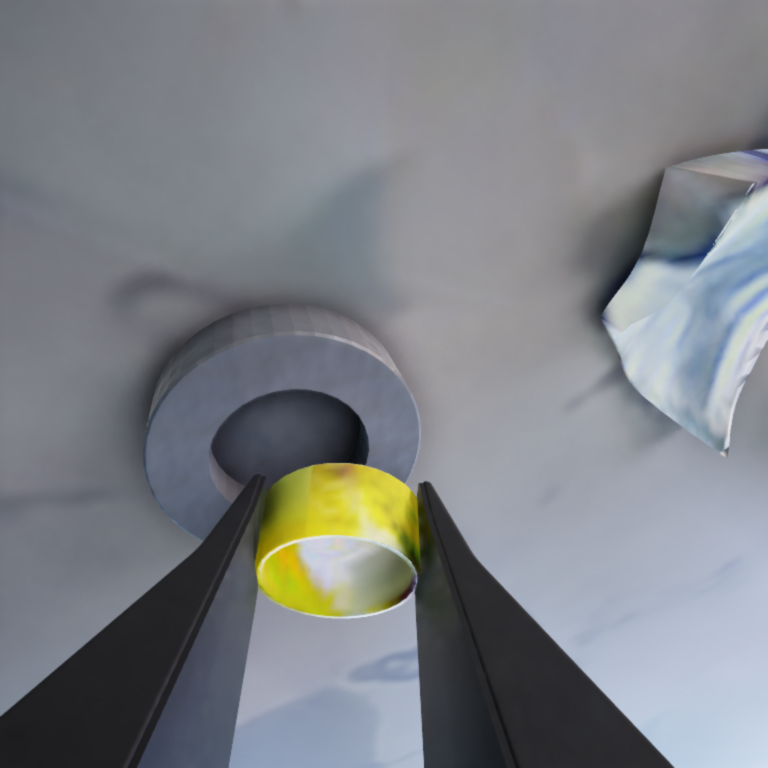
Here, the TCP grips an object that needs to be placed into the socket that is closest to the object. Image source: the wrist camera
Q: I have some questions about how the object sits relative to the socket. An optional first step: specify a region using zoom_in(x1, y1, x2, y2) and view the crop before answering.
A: zoom_in(160, 290, 500, 630)
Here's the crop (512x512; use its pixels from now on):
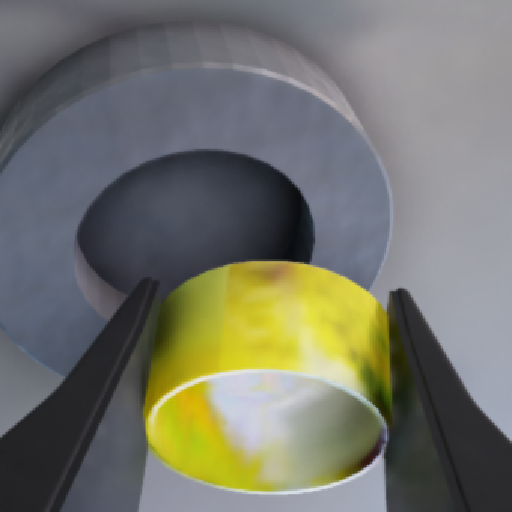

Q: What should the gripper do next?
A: Tilt the object's back end 15° right and 9° to the near side, pivoting on its leading end. Move the object 9.3 mm left and 6.2 mm to the near side. Then slide it straight in.
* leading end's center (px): (274, 334)
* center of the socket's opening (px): (198, 252)
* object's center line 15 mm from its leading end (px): (268, 419)
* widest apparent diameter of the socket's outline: 243 px
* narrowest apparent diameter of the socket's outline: 189 px
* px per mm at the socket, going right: 5.8
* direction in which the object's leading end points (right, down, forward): [0.00, -0.65, 0.76]
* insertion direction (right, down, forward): [-0.26, -0.49, 0.83]
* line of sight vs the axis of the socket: 38°
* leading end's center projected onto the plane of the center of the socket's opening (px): (256, 266)
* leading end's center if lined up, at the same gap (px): (210, 321)
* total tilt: 18°
